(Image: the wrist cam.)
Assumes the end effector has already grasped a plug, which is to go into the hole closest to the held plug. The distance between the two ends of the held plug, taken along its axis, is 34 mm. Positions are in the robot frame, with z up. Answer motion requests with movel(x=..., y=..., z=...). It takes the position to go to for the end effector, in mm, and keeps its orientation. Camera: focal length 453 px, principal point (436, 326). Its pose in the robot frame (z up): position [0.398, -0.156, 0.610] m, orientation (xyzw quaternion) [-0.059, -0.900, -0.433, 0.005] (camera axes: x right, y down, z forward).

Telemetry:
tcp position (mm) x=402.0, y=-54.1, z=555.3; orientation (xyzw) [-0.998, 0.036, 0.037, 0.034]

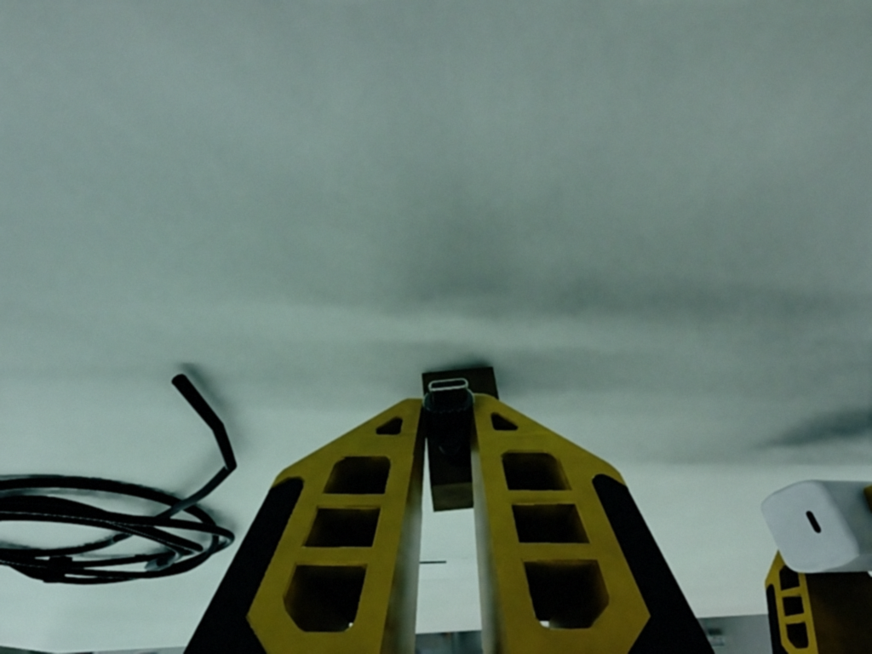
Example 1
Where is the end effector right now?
x=402.0, y=-54.1, z=555.3

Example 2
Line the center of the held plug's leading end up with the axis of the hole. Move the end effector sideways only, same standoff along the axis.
movel(x=396.2, y=-53.7, z=552.1)

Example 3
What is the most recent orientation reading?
[-0.998, 0.036, 0.037, 0.034]
